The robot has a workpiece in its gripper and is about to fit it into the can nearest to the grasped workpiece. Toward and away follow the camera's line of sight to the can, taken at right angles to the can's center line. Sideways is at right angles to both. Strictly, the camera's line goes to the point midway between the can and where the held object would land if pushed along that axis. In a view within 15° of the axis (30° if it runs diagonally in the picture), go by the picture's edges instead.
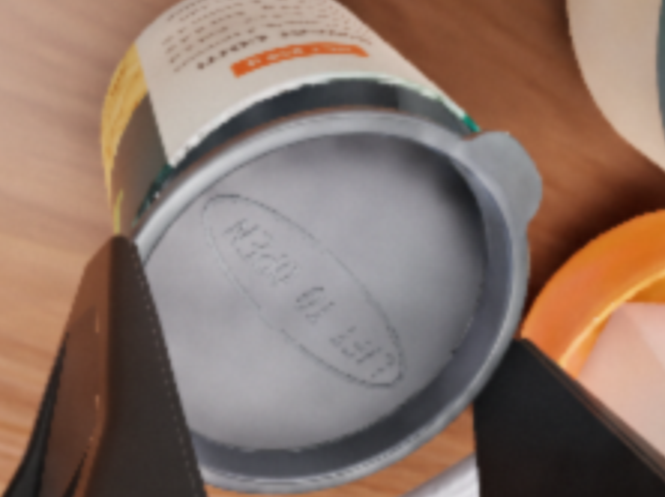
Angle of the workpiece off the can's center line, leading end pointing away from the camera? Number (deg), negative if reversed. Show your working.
Leading end at (314, 300)
10 mm back along its center line: (336, 336)
If it were straight, that would be at (335, 340)
The difference has a component of 2.3 px toward the camera
At about 5.16 px/mm, that's 2.3 / 5.16 = 0.4 mm
Its tail end leans asin(0.4 / 10) = 2° that way, so its leading end points away from the camera
Answer: 2
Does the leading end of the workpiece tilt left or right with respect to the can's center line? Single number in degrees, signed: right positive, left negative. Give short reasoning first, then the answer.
Leading end at (314, 300)
10 mm back along its center line: (336, 336)
If it were straight, that would be at (335, 340)
The difference has a component of 2.8 px right
At about 7.04 px/mm, that's 2.8 / 7.04 = 0.4 mm
Its tail end leans asin(0.4 / 10) = 2° that way, so its leading end points left
Answer: -2
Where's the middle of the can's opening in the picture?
(327, 267)
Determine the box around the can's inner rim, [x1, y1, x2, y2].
[131, 80, 500, 414]
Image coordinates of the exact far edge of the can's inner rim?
(391, 385)
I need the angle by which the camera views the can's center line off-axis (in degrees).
38°
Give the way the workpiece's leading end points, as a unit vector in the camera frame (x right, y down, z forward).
[-0.38, -0.39, 0.84]
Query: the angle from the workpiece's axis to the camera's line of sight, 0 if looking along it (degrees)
37°
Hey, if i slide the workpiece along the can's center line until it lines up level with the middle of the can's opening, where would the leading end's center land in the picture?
(303, 280)
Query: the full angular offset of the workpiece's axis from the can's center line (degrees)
3°
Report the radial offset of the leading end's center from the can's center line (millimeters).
4.2 mm
